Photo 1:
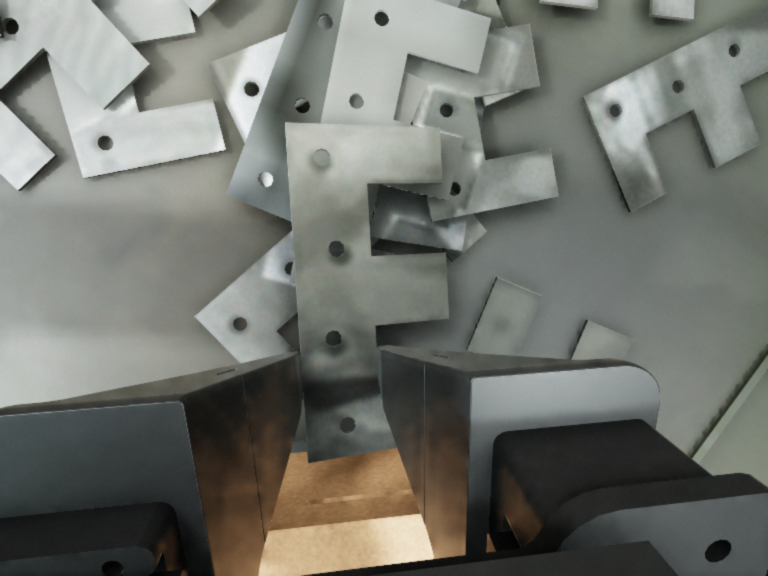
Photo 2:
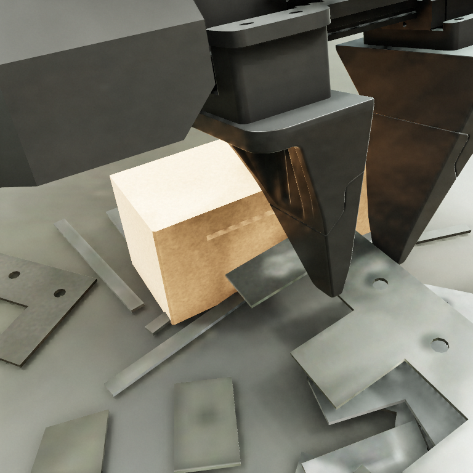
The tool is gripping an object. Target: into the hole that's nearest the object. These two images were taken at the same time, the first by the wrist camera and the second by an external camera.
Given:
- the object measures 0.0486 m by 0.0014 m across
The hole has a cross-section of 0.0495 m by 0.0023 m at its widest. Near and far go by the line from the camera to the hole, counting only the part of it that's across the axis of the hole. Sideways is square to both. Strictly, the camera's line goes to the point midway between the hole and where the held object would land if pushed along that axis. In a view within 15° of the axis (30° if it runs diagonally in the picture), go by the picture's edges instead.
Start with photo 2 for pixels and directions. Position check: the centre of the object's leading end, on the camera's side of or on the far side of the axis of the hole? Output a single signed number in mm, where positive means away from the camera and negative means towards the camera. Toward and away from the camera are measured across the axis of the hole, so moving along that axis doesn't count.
5
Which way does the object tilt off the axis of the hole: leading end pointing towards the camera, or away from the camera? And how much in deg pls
towards, 2.0 degrees
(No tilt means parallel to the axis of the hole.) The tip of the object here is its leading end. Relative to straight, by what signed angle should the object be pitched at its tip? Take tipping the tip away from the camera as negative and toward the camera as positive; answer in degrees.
-2.0°
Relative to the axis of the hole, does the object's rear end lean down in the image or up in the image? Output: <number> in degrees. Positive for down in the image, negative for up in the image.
1.0
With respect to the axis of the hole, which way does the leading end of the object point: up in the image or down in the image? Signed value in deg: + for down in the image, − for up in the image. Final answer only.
-1.0
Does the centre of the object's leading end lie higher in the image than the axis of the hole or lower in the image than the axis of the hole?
lower
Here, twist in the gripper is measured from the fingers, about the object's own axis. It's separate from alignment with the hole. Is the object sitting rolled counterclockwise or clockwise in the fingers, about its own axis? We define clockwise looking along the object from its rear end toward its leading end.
counterclockwise
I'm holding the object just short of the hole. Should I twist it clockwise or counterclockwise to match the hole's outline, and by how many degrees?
Clockwise, 9.2 degrees.
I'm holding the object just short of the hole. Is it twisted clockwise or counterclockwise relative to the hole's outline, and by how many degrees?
Counterclockwise, 9.2 degrees.
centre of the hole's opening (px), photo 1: (386, 493)
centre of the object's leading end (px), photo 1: (384, 448)
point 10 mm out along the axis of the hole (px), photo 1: (385, 463)
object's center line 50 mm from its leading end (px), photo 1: (375, 293)
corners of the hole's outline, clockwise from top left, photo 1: (306, 500), (463, 483), (465, 487), (305, 504)
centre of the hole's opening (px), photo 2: (264, 215)
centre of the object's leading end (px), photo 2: (280, 243)
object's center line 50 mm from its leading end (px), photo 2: (374, 333)
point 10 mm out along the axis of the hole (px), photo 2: (279, 228)
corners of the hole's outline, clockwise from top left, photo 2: (206, 235), (316, 191), (316, 196), (207, 240)
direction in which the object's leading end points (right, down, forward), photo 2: [-0.51, -0.54, 0.67]
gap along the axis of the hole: 12 mm
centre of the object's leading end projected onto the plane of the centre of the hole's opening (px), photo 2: (263, 227)
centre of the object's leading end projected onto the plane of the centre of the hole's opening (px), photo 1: (386, 483)
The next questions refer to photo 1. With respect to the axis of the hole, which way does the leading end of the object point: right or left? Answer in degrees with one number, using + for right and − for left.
0.5
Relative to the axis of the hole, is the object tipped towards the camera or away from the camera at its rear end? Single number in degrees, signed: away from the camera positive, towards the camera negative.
2.1
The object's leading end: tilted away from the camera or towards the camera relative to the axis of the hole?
towards
